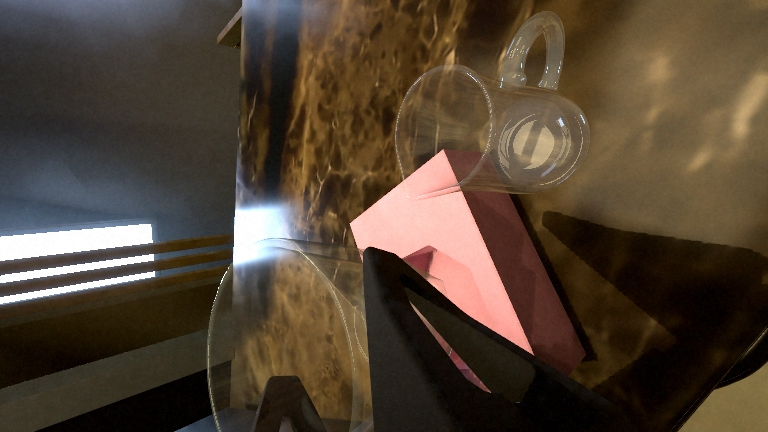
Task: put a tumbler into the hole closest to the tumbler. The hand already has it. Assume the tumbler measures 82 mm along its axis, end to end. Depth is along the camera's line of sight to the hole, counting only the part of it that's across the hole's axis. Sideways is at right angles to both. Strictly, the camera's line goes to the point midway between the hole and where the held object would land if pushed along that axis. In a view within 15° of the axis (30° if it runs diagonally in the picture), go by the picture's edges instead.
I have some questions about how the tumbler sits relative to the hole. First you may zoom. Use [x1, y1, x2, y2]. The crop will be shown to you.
[230, 62, 600, 432]
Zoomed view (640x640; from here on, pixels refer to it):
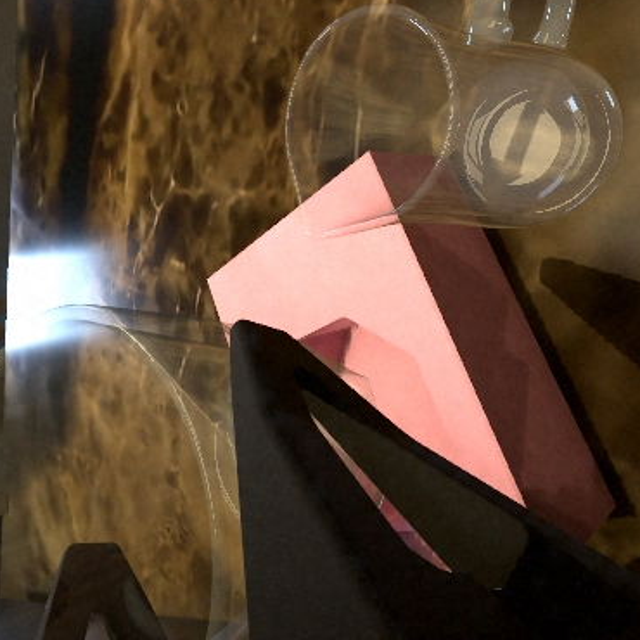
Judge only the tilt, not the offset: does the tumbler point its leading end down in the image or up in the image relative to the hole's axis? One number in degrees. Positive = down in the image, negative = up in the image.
4
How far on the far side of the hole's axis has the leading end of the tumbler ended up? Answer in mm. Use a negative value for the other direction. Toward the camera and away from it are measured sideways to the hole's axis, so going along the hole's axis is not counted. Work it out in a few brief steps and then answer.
Leading end at (302, 446), hole at (353, 425)
Gap along the axis ≈ 27.3 mm
Pushed straight in, it lands at (360, 421)
Its miss has a component of 8.4 px towards the camera
Scale that way ≈ 2.1 px/mm
Offset = 8.4 / 2.1 = 4.0 mm
Answer: -4.0
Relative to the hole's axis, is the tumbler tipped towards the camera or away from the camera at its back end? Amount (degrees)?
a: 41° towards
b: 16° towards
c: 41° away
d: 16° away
b
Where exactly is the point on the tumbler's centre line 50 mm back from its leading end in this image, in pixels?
(183, 482)
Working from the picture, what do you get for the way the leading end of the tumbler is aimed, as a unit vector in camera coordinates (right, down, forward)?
[0.60, 0.10, 0.79]
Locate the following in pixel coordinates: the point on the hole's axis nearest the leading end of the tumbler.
(295, 451)
